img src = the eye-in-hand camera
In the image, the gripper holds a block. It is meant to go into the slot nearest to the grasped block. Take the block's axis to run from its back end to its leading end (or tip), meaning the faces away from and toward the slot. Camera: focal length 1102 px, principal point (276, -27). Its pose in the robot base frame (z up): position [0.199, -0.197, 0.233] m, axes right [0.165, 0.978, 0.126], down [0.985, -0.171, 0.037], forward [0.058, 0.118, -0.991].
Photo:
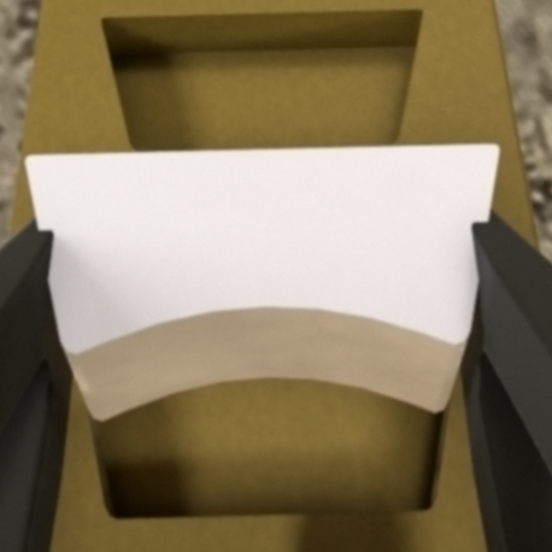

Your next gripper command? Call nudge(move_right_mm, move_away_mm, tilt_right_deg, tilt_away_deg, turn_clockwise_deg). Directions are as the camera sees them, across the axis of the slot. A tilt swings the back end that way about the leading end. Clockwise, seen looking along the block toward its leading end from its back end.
nudge(-0.4, -0.8, 0, -2, 0)
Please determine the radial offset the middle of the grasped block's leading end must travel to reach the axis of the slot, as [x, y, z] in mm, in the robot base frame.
[0.6, -0.5, 0.5]
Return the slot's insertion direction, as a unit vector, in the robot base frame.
[0.66, 0.00, -0.75]
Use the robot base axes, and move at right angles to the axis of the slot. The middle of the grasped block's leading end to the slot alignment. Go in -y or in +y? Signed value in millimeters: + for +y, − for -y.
0
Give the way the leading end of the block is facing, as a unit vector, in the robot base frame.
[0.68, -0.01, -0.73]
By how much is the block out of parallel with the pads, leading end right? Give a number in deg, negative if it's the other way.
0
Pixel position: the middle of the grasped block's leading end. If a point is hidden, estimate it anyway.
(267, 319)
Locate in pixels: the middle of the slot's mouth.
(269, 408)
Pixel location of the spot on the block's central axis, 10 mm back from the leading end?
(265, 279)
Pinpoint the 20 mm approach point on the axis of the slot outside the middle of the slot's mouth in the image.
(265, 353)
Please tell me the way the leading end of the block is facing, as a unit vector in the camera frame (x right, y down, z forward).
[0.01, 0.65, 0.76]
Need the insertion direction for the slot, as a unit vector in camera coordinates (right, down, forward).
[0.01, 0.62, 0.78]
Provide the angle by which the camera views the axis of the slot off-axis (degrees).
17
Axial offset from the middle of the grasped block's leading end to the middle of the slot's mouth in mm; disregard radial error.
28 mm
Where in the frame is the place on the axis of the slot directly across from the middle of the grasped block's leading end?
(264, 327)
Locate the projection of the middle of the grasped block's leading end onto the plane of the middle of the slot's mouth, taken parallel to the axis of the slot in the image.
(271, 401)
